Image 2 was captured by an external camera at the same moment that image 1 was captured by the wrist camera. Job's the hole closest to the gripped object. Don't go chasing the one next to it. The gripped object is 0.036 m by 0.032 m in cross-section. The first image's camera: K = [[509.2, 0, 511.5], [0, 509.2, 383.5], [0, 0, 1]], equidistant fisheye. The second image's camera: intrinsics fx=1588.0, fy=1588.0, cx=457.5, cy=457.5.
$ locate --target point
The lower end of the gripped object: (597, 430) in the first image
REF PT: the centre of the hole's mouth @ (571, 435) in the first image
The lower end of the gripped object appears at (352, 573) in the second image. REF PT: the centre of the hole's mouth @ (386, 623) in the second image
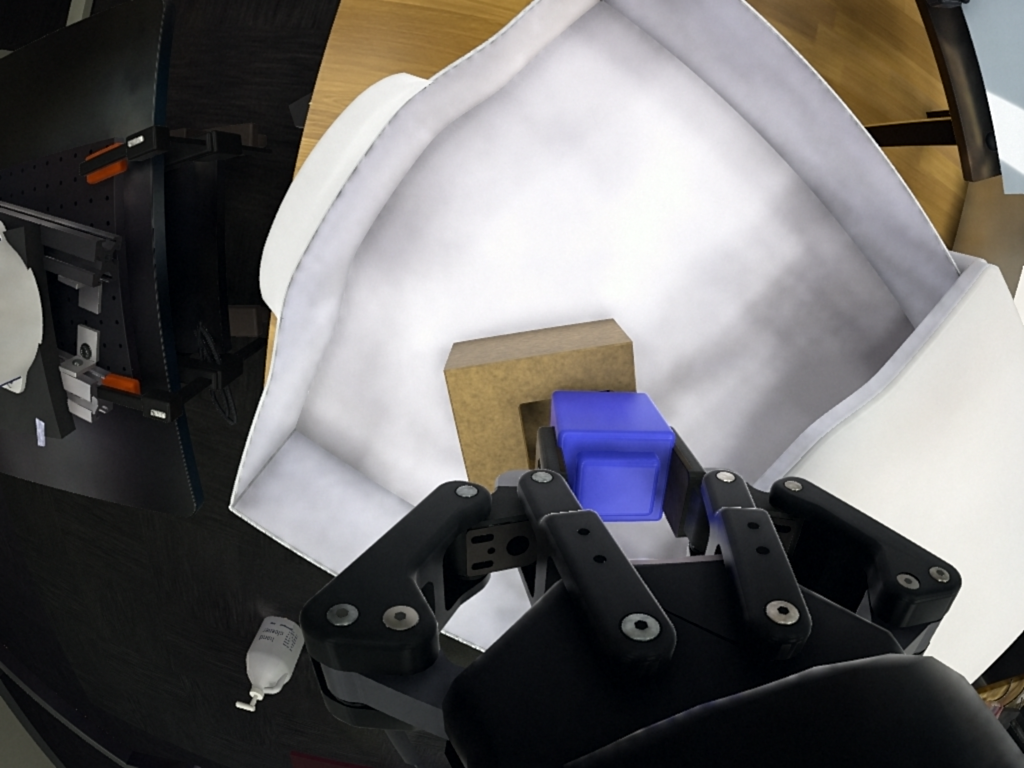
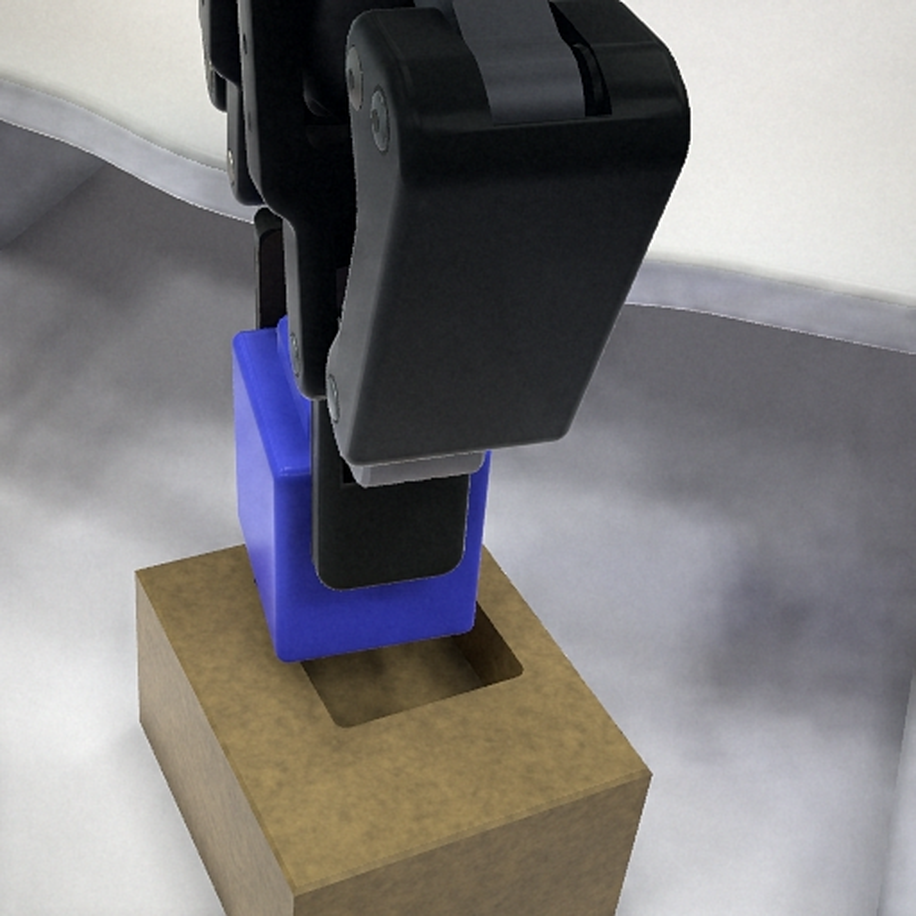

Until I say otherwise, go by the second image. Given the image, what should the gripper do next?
Tilt the gripped object's rear end 2° right and 2° to the far side, pivoting on its leading end. Roll it 10° counterclockwise, as seen from its rear end. Shift the gripped object 6.3 mm right and 7.7 mm to the near side. Then slide it straight in.
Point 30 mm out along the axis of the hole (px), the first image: (581, 475)
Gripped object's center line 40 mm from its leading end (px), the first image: (614, 481)
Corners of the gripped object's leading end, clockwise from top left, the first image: (551, 389), (648, 391), (638, 468), (548, 467)
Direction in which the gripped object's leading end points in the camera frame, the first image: [0.02, -0.31, 0.95]
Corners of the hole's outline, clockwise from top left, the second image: (250, 575), (427, 531), (528, 673), (338, 730)
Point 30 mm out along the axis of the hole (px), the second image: (401, 480)
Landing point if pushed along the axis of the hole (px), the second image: (350, 587)
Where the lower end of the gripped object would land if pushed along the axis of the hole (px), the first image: (596, 427)

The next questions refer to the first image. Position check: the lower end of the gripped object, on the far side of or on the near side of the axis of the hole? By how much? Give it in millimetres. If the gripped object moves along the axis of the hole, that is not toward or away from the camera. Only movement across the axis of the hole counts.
Near side, 0.3 mm
